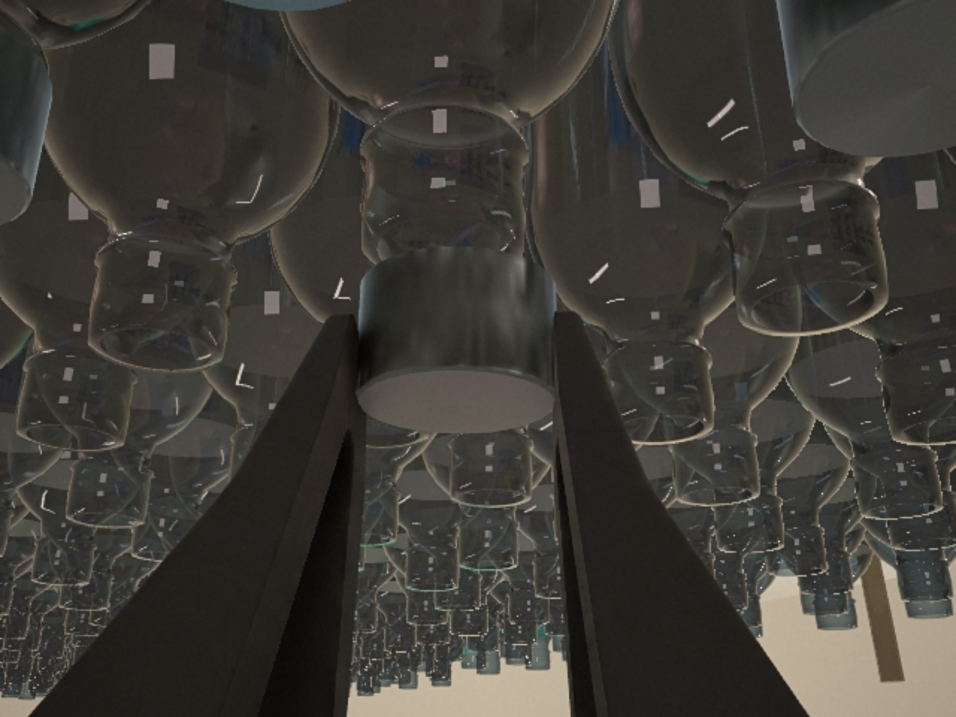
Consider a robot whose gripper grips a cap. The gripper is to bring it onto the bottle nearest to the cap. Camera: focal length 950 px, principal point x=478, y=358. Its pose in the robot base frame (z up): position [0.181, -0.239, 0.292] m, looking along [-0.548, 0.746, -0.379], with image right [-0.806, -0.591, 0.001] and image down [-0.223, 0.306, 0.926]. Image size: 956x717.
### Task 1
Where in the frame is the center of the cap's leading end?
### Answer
x=458, y=292
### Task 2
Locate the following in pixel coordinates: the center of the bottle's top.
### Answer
x=443, y=251
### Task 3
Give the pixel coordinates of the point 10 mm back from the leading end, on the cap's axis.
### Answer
x=457, y=357
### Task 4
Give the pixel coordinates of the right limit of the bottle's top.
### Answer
x=524, y=252
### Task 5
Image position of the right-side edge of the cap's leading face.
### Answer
x=555, y=294
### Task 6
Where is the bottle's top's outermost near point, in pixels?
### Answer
x=443, y=208
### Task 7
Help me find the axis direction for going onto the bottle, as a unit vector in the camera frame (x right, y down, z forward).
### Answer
[0.00, -0.93, 0.38]
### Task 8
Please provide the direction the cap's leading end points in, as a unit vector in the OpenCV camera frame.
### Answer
[0.00, -0.93, 0.37]
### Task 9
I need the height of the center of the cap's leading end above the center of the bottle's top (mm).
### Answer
9
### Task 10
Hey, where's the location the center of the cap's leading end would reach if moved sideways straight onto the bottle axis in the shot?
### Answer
x=442, y=305
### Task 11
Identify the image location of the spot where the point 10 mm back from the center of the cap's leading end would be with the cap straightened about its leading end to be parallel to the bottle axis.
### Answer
x=457, y=357
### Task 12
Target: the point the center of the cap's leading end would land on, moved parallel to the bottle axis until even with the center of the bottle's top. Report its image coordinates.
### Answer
x=458, y=236
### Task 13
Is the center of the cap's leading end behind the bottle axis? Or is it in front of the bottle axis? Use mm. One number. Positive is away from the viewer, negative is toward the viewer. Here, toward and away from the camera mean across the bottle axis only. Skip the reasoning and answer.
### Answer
-4
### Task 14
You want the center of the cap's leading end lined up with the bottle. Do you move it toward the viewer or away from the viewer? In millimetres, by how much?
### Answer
4 mm away
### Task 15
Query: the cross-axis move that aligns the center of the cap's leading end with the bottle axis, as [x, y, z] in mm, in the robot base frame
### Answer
[-0.6, 5.0, 0.0]
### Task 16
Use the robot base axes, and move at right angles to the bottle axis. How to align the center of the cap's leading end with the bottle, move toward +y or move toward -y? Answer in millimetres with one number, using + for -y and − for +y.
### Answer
-5
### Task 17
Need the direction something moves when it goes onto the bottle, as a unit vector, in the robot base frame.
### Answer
[0.00, 0.00, -1.00]
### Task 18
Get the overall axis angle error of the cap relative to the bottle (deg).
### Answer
0.8
